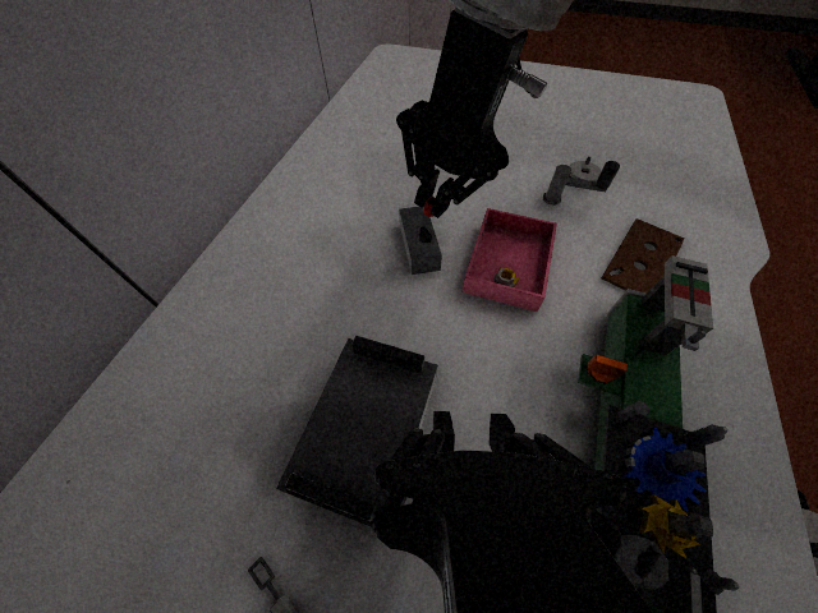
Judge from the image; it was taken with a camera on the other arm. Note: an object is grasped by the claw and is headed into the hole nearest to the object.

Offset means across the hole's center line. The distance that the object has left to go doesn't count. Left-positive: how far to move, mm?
2.5 mm
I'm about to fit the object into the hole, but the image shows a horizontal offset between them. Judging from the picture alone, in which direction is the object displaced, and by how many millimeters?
Right, 2.5 mm.
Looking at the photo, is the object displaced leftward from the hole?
No
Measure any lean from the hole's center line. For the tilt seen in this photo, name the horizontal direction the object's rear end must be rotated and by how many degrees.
Left, 8°
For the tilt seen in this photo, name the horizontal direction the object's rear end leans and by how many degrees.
Right, 8°
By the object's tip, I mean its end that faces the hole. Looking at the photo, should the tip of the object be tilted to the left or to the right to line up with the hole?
To the right.
